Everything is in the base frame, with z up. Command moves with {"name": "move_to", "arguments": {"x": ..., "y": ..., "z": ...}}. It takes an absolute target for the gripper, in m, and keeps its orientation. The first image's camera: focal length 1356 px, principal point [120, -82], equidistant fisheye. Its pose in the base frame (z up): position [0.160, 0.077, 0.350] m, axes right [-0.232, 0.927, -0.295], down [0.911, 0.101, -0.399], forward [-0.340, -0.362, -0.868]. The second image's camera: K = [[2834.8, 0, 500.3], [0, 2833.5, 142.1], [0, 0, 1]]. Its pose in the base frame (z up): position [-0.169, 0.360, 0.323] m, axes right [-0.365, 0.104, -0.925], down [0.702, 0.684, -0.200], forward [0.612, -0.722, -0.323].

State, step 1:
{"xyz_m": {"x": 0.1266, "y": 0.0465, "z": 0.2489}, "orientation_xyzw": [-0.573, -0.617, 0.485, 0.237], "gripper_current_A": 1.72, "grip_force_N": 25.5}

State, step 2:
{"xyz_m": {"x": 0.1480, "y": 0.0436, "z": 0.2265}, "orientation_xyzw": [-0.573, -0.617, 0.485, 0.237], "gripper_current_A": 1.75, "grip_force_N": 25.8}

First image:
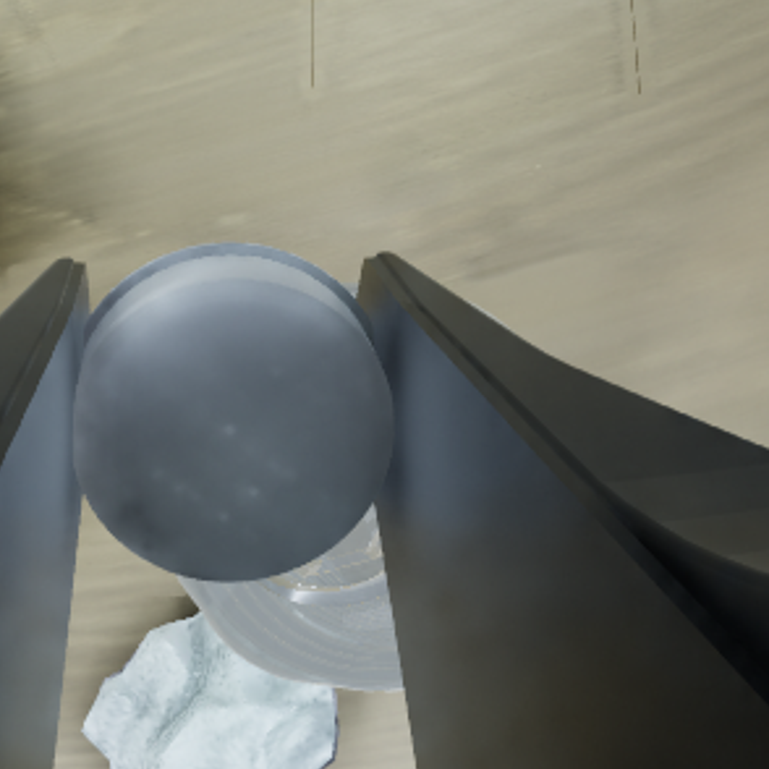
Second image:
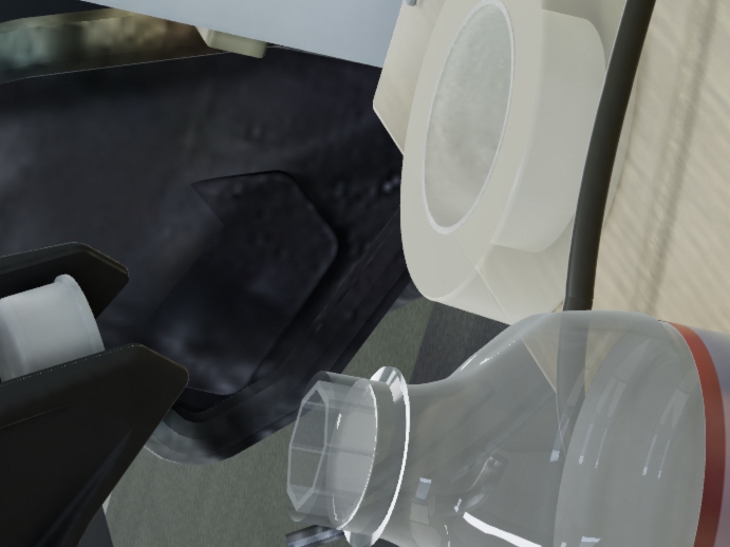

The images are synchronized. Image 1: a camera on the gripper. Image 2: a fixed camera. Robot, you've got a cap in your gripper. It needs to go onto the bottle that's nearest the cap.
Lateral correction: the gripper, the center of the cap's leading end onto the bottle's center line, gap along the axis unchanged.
{"name": "move_to", "arguments": {"x": 0.1551, "y": 0.0470, "z": 0.2265}}

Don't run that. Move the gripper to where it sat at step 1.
{"name": "move_to", "arguments": {"x": 0.1266, "y": 0.0465, "z": 0.2489}}
